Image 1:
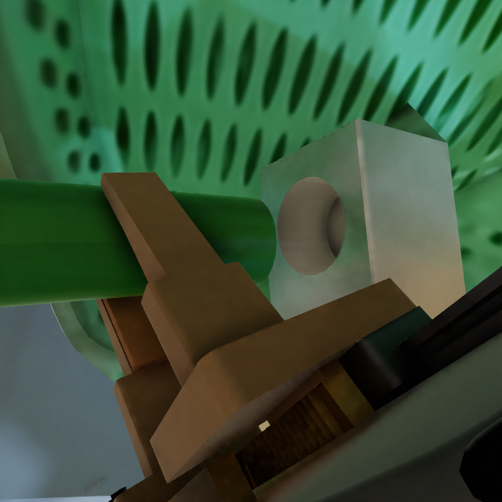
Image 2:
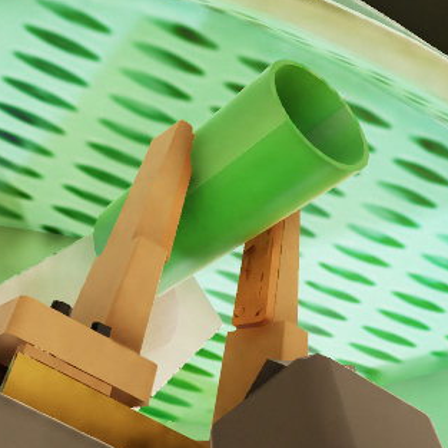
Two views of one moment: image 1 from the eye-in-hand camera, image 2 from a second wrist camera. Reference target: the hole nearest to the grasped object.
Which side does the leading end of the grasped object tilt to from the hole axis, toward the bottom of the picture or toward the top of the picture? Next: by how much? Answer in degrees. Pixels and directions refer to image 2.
down, 1°
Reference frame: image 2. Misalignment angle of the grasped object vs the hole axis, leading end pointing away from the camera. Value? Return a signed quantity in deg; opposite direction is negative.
-1
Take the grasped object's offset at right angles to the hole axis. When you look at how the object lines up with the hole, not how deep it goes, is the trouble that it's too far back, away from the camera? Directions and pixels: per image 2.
No
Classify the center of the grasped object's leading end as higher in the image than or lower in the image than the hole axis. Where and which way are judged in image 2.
higher
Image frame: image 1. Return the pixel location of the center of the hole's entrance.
[307, 226]
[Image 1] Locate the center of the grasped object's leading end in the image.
[250, 242]
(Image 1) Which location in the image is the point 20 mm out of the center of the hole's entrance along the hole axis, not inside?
[258, 225]
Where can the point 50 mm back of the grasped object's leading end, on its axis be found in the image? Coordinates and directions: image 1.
[91, 242]
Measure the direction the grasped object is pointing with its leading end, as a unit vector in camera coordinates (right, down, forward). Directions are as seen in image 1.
[0.84, -0.02, 0.54]
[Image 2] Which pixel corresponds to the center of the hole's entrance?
[137, 297]
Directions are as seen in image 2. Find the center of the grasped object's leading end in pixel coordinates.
[135, 248]
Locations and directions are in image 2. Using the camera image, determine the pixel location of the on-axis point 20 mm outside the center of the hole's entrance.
[174, 275]
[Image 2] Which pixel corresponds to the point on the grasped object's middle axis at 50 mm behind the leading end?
[244, 167]
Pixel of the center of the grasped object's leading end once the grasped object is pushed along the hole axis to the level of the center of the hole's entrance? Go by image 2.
[109, 266]
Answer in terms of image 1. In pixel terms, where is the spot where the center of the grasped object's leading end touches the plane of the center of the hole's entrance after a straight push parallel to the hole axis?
[284, 241]
